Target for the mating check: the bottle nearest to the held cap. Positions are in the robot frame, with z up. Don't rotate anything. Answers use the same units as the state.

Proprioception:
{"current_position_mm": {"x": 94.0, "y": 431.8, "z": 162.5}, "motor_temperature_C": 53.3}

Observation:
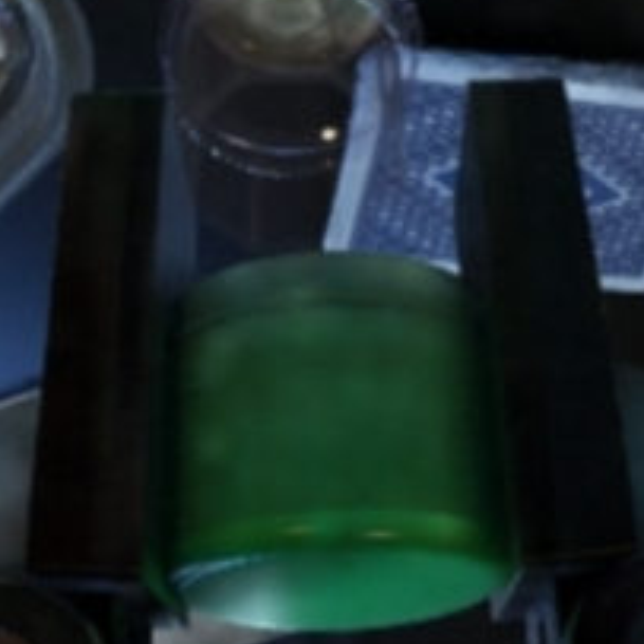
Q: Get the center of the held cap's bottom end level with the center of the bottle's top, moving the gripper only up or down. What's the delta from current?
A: {"x": 0.0, "y": 0.0, "z": -14.7}
